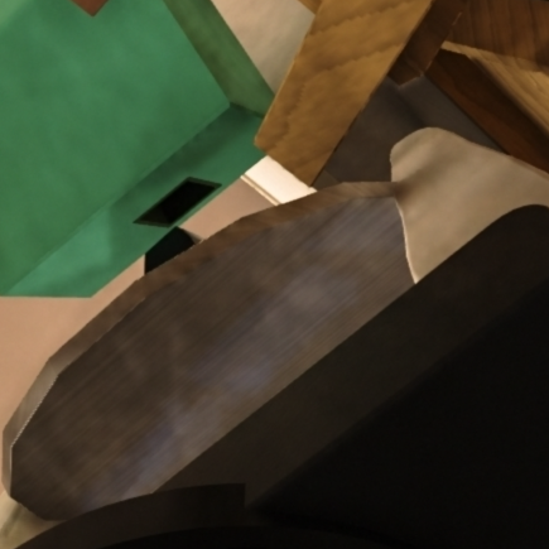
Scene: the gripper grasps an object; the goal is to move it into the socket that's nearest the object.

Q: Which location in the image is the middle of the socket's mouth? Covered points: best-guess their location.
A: [178, 203]
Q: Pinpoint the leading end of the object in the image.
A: [171, 243]
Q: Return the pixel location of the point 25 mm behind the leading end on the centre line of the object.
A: [248, 367]
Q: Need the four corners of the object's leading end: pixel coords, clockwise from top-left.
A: [138, 255], [175, 221], [202, 233], [166, 264]
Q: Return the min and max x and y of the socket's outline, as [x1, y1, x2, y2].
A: [138, 180, 216, 224]
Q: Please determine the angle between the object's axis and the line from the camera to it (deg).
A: 61°
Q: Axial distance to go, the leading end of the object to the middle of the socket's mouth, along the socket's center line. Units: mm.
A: 7 mm
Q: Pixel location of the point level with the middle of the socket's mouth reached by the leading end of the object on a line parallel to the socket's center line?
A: [150, 211]
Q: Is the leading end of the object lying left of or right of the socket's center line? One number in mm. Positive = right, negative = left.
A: -4
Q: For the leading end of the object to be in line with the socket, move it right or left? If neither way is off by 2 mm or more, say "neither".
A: Right
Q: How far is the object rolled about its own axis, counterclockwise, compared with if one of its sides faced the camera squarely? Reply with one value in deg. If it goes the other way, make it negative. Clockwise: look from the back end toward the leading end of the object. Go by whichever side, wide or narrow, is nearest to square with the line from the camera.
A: 20
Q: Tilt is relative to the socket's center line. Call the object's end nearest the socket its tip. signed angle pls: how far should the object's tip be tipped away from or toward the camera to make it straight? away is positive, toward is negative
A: -11°
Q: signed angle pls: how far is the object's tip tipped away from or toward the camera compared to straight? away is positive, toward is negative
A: +11°
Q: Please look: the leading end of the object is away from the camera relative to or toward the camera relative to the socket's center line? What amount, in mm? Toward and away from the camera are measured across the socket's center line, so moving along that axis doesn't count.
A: Toward, 4 mm
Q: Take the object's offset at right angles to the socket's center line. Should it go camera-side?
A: No.
